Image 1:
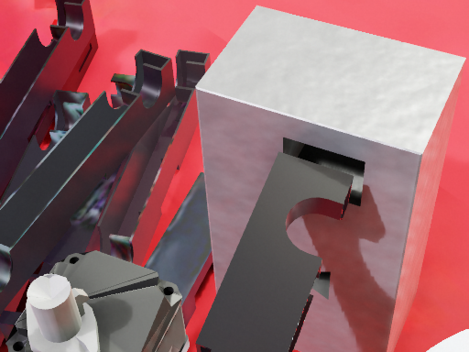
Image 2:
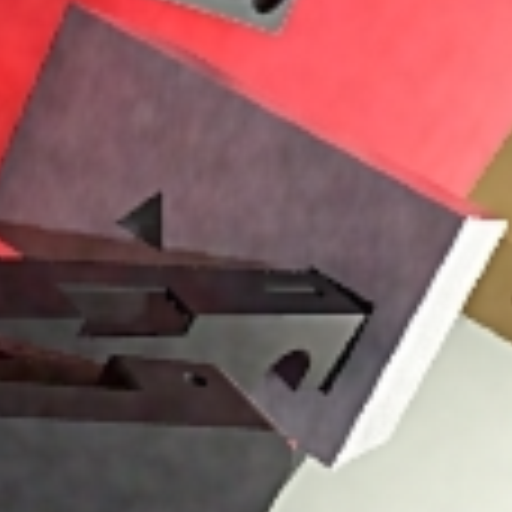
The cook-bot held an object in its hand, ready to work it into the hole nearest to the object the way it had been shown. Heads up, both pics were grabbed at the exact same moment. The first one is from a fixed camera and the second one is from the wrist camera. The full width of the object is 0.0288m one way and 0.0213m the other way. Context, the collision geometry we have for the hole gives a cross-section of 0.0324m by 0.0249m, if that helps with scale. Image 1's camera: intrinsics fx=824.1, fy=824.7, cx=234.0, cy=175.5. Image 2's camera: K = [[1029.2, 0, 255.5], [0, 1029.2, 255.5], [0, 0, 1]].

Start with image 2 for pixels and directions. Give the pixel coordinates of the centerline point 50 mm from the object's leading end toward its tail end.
(215, 334)
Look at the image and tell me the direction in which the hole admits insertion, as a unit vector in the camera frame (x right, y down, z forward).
[0.43, -0.01, 0.90]
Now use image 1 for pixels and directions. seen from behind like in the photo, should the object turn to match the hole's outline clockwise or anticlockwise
anticlockwise
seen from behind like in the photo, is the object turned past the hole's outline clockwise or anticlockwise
clockwise
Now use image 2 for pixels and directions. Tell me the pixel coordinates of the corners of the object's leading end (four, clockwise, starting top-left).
(317, 272), (366, 314), (317, 389), (272, 346)
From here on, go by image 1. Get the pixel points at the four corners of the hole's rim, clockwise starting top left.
(283, 136), (365, 162), (360, 206), (282, 181)
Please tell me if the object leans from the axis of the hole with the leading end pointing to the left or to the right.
Left
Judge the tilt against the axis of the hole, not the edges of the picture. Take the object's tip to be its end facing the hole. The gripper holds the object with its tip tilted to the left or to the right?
The tip is tilted to the left.
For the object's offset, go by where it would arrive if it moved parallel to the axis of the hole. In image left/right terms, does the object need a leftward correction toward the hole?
No
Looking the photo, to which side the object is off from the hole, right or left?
Left
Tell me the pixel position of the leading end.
(314, 178)
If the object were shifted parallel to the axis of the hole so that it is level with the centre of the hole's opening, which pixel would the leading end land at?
(319, 168)
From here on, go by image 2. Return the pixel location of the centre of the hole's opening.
(318, 330)
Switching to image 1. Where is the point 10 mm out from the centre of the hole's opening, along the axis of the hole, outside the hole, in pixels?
(312, 190)
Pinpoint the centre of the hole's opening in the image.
(322, 172)
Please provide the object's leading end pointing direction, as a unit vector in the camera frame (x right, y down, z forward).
[0.37, -0.81, 0.46]
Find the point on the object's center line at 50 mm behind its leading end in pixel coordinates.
(267, 294)
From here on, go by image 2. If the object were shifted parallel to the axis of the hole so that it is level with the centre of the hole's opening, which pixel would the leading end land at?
(324, 329)
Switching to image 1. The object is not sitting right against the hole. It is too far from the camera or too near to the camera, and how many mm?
Too near to the camera, by 1.0 mm.
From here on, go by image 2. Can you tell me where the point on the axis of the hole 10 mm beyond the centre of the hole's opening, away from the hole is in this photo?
(306, 332)
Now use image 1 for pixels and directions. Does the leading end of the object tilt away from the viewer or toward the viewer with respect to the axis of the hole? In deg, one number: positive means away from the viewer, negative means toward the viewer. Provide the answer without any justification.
-10
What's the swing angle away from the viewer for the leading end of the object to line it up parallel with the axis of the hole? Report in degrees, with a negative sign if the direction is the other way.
10
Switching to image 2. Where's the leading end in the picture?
(317, 330)
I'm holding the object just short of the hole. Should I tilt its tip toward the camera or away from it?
Away from the camera.
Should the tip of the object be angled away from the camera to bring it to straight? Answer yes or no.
yes
